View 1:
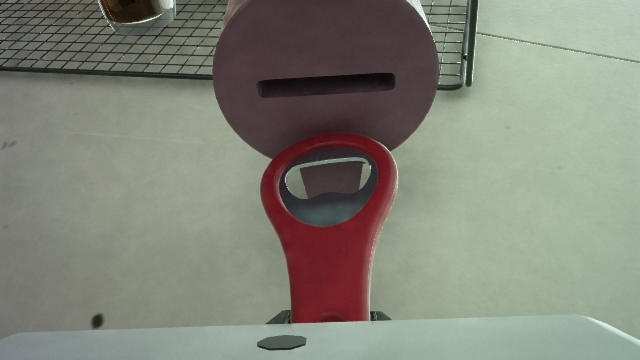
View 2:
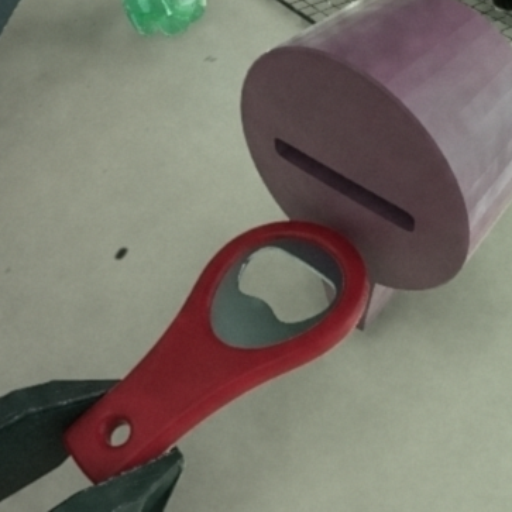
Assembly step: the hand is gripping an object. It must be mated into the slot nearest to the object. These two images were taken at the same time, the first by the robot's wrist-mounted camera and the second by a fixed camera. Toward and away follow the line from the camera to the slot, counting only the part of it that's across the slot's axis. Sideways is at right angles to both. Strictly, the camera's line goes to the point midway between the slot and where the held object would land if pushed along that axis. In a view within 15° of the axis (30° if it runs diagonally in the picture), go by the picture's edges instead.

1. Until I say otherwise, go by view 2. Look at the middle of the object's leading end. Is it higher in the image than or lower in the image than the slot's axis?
Lower
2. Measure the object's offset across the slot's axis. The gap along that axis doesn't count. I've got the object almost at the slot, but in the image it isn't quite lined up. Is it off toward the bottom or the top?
bottom
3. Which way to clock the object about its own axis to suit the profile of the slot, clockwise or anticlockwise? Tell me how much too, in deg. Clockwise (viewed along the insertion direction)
6° clockwise
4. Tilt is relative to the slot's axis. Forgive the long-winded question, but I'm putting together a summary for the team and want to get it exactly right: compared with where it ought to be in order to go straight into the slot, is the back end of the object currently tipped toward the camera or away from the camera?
Away
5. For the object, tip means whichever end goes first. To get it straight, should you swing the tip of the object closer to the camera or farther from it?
farther
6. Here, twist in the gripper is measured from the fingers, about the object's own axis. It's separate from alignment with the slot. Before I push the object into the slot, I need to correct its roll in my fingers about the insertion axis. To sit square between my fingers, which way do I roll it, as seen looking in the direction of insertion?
Clockwise
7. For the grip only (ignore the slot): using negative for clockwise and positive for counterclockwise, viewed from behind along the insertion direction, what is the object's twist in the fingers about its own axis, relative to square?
6°
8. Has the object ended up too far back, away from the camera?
Yes
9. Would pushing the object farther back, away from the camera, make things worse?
Yes
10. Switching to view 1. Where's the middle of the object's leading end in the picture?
(327, 136)
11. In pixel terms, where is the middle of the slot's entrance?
(325, 85)
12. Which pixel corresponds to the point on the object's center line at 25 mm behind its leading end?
(328, 182)
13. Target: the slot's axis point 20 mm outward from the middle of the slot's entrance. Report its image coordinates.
(327, 118)
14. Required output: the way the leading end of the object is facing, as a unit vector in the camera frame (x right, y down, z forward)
[0.00, -0.68, 0.73]
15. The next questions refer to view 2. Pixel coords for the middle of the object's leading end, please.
(337, 234)
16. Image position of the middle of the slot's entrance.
(338, 182)
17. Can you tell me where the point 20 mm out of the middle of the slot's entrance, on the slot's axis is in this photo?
(287, 227)
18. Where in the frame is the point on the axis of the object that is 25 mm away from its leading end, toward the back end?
(278, 290)
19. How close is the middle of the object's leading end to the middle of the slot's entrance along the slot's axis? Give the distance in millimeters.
0.8 mm
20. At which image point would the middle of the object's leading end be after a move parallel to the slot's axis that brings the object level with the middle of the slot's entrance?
(339, 232)
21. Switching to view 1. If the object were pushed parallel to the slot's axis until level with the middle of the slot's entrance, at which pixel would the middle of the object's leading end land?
(327, 135)
